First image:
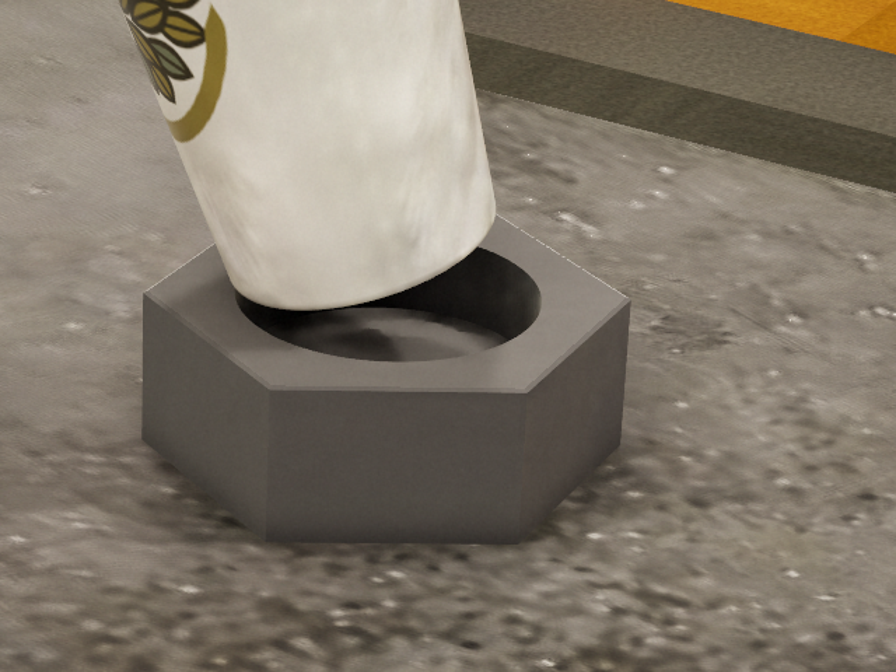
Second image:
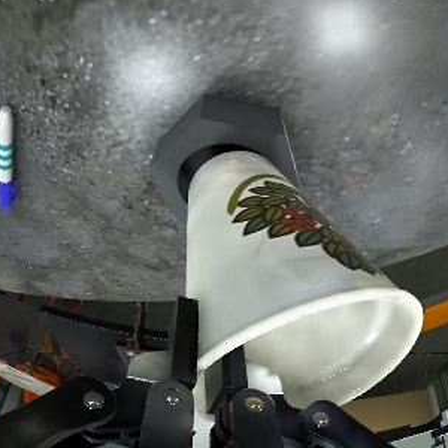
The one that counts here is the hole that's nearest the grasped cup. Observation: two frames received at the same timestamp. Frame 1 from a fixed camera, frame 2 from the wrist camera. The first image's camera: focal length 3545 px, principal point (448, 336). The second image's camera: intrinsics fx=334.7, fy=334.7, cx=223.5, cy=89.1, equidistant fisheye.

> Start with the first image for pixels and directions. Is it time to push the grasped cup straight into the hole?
No. Swing the grasped cup's back end 17° right, pivoting on its leading end. Shift the grasped cup 6.0 mm right and 2.6 mm toward the camera. Then push it straight in.
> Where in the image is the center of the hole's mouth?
(388, 294)
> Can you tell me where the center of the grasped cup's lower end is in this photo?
(364, 247)
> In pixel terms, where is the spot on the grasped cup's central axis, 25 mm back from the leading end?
(337, 154)
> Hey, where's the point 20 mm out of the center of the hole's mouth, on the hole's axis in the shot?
(391, 217)
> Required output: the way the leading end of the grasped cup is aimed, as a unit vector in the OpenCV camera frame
[0.25, 0.87, 0.43]
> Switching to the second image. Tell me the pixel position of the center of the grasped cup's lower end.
(235, 192)
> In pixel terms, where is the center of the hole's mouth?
(226, 185)
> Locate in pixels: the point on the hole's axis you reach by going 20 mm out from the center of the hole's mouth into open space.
(225, 204)
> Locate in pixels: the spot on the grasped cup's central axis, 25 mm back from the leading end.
(242, 211)
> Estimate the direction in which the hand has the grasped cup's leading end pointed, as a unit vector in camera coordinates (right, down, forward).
[-0.16, -0.20, 0.97]
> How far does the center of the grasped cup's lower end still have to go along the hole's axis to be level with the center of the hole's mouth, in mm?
10.6 mm
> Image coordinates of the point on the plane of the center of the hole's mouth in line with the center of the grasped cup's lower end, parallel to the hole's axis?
(235, 183)
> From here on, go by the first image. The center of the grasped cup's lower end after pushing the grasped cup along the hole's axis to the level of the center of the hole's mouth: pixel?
(363, 288)
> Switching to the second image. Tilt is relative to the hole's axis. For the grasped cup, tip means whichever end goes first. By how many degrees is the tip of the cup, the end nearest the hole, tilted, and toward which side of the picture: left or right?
11° to the left
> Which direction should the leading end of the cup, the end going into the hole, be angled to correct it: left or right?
right
